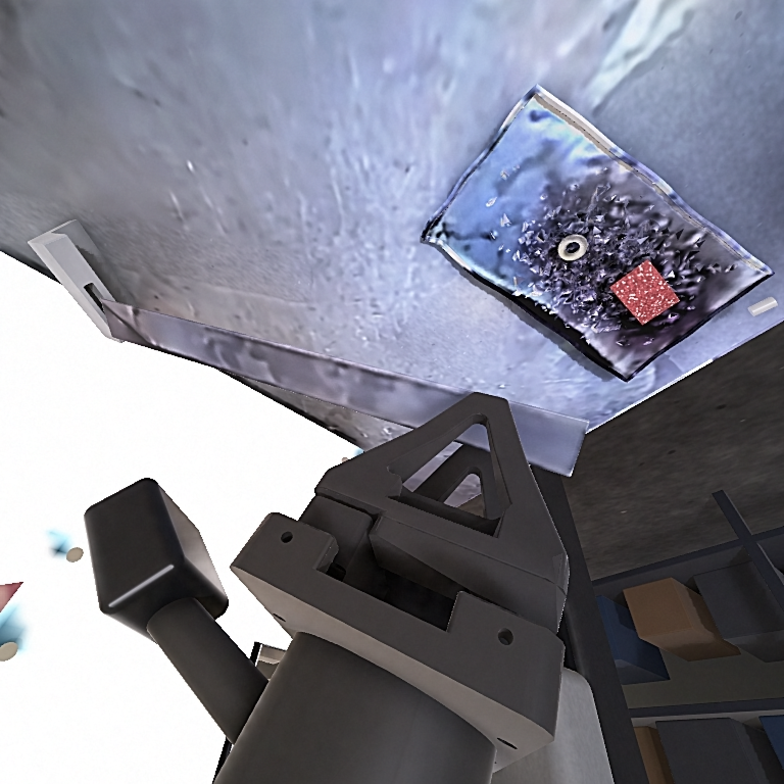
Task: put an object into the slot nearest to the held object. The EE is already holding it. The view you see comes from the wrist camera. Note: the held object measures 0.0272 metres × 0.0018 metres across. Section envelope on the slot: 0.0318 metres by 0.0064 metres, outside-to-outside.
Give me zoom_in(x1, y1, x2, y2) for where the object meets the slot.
zoom_in(20, 220, 210, 410)
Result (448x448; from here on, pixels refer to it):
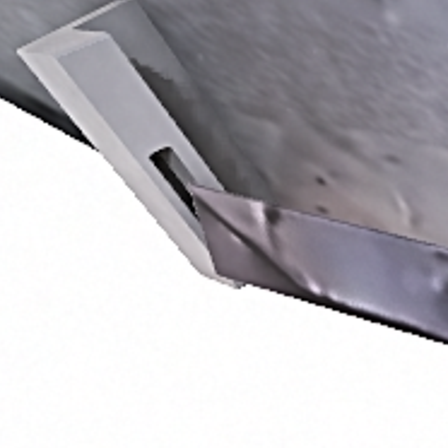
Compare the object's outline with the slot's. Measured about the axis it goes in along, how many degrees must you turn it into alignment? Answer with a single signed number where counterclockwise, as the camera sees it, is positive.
+19 degrees
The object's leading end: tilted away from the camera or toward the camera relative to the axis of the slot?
toward
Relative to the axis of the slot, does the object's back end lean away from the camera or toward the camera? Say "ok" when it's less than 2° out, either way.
away
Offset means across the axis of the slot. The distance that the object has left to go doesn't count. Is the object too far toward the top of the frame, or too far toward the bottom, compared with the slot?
Too far toward the bottom
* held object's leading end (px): (204, 230)
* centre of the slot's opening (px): (196, 199)
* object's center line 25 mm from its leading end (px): (260, 245)
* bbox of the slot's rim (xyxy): [147, 145, 241, 251]
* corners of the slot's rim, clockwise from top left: (147, 155), (169, 145), (241, 239), (221, 251)
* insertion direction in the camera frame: [-0.82, -0.25, 0.51]
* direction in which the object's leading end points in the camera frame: [-0.90, -0.24, 0.37]
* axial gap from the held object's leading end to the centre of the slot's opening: 1.0 cm
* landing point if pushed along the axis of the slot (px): (189, 225)
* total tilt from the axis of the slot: 9°
